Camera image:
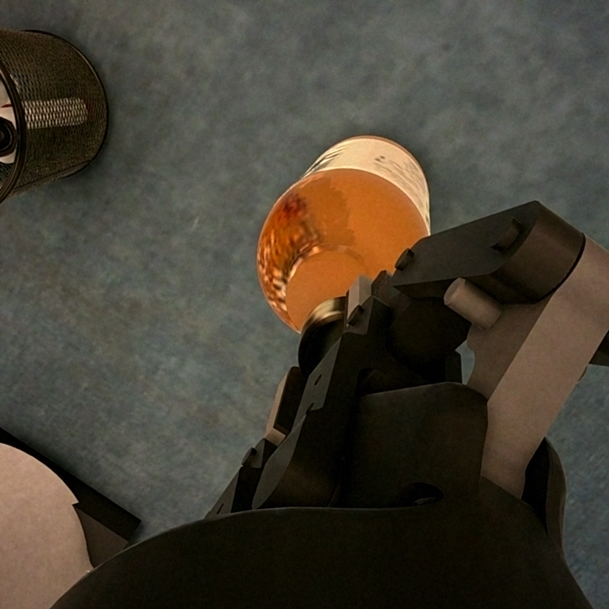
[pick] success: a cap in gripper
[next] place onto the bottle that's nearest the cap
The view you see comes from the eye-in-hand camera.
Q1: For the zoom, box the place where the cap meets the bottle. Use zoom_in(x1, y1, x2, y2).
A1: zoom_in(170, 210, 440, 480)
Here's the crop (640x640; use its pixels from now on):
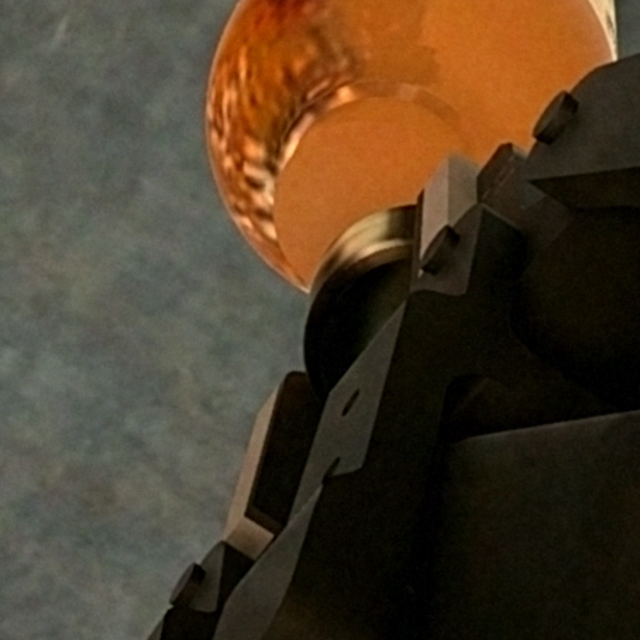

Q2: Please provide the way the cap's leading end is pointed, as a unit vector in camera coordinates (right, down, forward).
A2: [0.04, -0.34, 0.94]

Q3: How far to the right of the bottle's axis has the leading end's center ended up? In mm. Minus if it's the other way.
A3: 10.2

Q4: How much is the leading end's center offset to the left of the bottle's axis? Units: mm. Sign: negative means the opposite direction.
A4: -10.2

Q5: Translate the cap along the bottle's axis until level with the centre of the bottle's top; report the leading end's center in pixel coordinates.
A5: (424, 302)

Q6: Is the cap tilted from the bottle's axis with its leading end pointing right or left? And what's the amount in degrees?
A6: Left, 7 degrees

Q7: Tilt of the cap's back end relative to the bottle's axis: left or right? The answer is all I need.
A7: Right

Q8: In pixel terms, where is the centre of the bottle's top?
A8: (369, 218)

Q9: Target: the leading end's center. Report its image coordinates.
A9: (422, 309)

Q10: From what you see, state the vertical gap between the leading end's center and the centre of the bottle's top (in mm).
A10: 2.4 mm

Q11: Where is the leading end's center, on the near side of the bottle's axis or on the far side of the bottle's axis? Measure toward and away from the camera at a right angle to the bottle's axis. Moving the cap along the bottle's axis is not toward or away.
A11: Far side

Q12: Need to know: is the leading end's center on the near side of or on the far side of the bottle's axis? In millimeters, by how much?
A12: Far side, 9.0 mm

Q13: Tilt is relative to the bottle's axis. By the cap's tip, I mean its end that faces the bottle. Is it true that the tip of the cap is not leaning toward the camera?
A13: Yes

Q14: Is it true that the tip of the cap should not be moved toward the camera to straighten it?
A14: No
